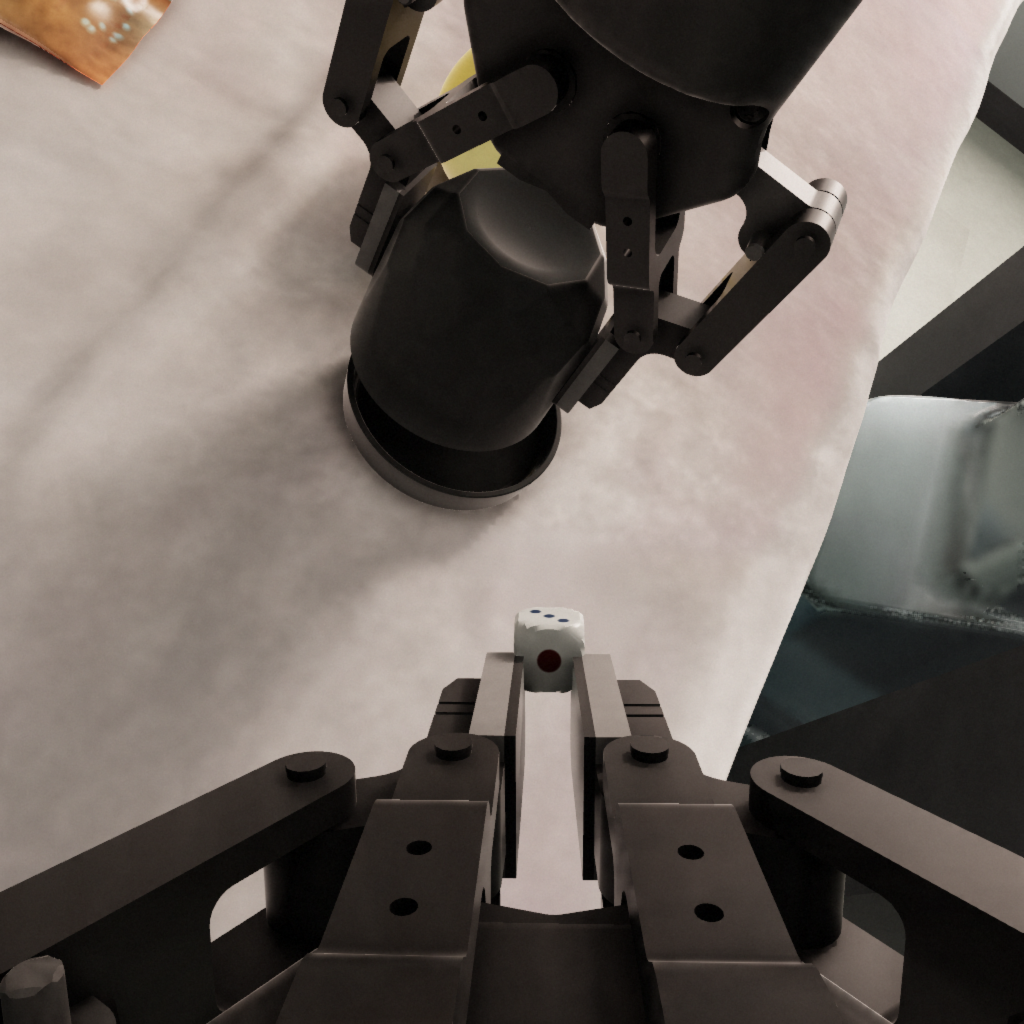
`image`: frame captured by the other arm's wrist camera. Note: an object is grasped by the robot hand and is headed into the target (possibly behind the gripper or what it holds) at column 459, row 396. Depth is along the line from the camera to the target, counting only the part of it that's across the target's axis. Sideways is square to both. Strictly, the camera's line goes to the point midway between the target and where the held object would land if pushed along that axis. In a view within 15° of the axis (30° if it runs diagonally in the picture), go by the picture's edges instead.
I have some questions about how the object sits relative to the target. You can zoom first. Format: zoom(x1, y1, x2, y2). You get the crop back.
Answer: zoom(200, 180, 580, 560)
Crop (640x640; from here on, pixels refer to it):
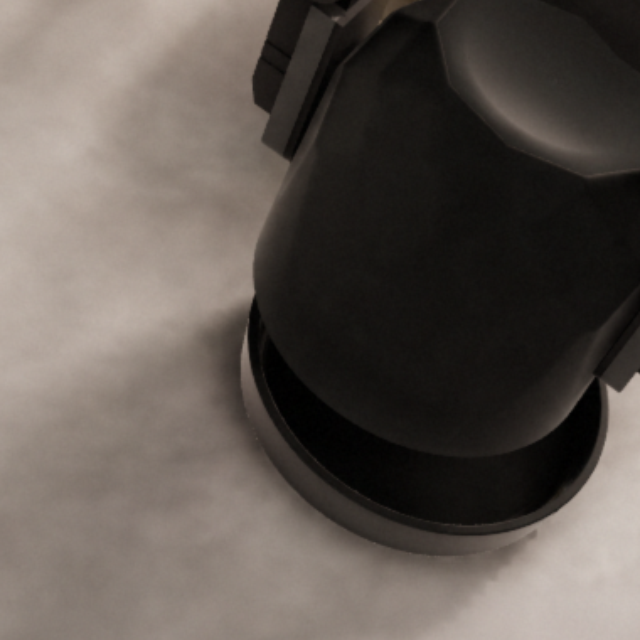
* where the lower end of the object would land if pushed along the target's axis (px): (412, 332)
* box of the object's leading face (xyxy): [254, 167, 588, 457]
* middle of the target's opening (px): (436, 364)
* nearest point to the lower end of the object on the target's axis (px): (452, 338)
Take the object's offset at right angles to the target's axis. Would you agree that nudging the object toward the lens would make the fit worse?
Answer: No
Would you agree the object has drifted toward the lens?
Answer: No
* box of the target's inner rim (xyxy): [260, 217, 599, 521]
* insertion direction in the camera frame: [-0.38, 0.43, 0.82]
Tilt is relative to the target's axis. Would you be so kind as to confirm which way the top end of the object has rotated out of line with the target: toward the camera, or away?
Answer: Away
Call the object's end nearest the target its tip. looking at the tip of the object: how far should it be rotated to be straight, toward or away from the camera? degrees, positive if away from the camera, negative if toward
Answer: +3°
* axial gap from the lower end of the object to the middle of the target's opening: 10.1 mm
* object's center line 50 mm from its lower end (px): (519, 143)
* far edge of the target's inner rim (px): (502, 250)
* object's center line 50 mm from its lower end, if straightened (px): (515, 150)
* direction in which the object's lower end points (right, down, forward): [-0.39, 0.47, 0.79]
